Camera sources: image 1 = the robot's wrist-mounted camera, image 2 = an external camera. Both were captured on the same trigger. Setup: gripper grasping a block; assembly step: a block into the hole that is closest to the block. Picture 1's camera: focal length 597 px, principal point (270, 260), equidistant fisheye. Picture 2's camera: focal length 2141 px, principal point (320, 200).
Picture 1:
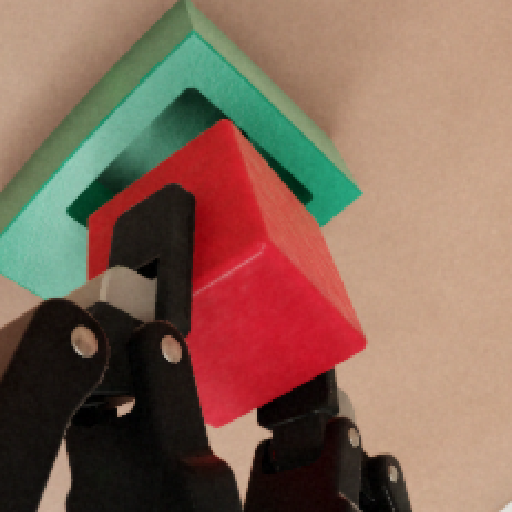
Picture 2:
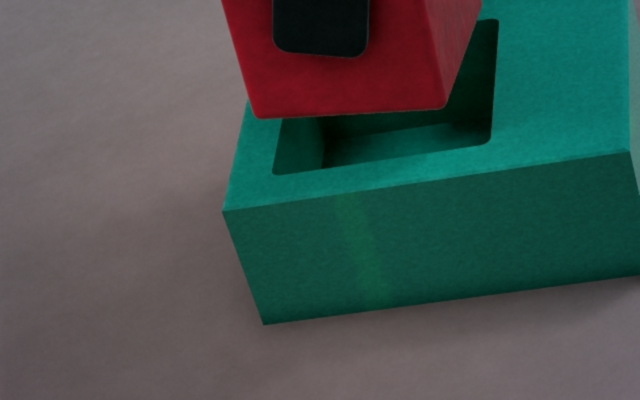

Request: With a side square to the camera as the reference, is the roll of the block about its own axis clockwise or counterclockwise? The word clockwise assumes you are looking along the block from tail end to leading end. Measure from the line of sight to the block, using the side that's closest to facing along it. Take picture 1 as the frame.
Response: counterclockwise
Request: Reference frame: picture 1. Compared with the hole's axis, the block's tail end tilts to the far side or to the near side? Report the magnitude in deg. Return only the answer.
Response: 4 degrees to the far side
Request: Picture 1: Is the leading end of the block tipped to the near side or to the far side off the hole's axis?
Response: near side
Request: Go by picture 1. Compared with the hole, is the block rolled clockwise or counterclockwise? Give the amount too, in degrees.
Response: 7 degrees clockwise
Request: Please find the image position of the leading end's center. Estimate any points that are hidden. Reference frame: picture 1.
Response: (206, 218)
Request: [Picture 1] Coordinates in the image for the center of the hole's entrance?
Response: (191, 203)
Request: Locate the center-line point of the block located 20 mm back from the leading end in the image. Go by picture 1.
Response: (216, 266)
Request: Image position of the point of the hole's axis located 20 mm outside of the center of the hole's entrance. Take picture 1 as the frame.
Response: (198, 244)
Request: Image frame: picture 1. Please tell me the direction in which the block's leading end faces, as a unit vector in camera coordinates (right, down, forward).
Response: [-0.21, -0.68, 0.70]
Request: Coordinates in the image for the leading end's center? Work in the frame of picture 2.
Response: (371, 64)
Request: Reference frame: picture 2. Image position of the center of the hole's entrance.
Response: (388, 94)
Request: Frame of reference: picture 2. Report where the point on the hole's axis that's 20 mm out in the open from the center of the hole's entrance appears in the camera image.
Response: (368, 27)
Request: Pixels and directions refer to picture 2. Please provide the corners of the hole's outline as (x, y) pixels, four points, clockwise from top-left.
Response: (296, 50), (499, 17), (490, 143), (270, 176)
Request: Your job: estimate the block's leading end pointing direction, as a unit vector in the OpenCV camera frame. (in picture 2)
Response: [0.22, 0.82, 0.53]
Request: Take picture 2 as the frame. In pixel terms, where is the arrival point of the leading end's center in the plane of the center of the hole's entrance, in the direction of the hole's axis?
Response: (379, 90)
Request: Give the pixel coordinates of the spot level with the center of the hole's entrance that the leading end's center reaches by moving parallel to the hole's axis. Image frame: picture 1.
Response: (203, 202)
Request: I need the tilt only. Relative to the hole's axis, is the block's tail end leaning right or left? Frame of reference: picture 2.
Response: right
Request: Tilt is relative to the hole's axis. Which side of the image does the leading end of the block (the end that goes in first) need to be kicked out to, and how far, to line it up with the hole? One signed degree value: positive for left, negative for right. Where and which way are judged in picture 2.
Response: -3°
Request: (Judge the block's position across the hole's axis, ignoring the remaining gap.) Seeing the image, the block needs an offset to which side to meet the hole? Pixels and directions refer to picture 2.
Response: The right
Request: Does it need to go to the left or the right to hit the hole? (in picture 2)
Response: right
